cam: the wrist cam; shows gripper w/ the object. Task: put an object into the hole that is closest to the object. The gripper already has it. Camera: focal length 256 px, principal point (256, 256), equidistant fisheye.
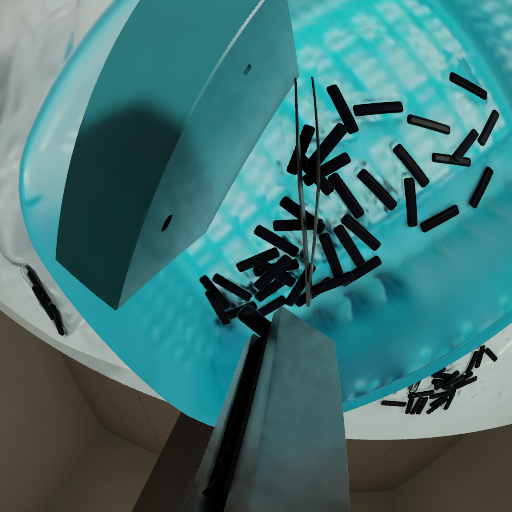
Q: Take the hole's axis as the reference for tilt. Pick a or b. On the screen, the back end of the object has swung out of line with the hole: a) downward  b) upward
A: a

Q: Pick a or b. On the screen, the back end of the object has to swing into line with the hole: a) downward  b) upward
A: b

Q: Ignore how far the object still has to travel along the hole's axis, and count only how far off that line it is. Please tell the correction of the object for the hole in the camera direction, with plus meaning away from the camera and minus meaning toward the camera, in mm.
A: +4.0 mm

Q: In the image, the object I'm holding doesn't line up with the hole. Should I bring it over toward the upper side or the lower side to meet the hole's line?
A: upper

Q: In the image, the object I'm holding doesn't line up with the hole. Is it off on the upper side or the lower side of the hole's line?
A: lower

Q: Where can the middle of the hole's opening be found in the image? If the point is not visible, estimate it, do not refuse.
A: (166, 223)

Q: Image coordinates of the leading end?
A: (241, 309)

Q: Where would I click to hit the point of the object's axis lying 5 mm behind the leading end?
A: (254, 320)

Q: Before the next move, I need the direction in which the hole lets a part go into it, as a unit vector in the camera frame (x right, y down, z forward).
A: [-0.84, -0.54, -0.05]

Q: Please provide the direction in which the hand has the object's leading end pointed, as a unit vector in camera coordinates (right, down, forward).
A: [-0.77, -0.63, 0.04]

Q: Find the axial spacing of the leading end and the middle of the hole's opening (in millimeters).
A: 32.9

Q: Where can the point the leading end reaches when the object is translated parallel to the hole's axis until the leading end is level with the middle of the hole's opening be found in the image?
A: (146, 247)

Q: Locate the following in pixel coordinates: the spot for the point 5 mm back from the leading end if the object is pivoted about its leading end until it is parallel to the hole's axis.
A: (255, 318)

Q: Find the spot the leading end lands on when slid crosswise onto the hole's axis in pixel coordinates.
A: (256, 281)
